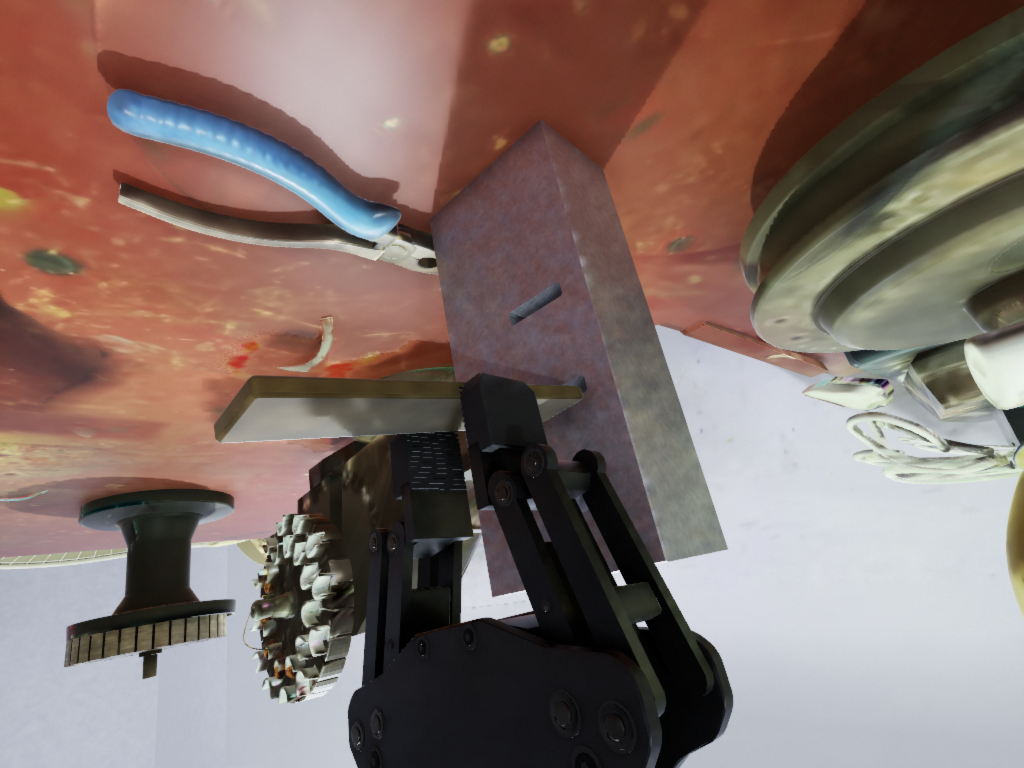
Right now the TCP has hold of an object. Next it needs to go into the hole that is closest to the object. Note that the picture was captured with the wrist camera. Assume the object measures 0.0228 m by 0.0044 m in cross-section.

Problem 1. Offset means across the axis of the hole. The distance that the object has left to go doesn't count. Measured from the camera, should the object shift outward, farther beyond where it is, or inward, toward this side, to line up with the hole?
Outward
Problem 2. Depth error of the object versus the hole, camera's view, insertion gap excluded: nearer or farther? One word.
nearer
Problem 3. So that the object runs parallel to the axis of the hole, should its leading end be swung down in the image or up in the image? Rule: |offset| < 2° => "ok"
Down
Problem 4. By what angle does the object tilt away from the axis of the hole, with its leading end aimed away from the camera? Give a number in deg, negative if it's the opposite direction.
-1
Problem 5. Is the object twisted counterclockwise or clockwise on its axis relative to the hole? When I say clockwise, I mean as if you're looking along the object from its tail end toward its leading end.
Counterclockwise
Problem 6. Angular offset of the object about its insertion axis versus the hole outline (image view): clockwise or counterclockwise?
counterclockwise
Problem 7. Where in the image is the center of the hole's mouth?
(556, 396)
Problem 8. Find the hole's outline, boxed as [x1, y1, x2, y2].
[527, 374, 587, 417]
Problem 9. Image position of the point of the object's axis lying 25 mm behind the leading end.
(501, 407)
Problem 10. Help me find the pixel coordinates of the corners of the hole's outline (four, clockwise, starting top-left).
(527, 401), (583, 374), (587, 390), (530, 417)
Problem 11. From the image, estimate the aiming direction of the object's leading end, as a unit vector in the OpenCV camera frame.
[0.70, 0.02, 0.71]
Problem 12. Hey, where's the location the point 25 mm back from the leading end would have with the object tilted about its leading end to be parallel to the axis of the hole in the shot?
(503, 396)
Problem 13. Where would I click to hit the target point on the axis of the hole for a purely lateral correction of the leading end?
(550, 395)
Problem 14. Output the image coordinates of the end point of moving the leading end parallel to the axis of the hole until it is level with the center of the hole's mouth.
(563, 408)
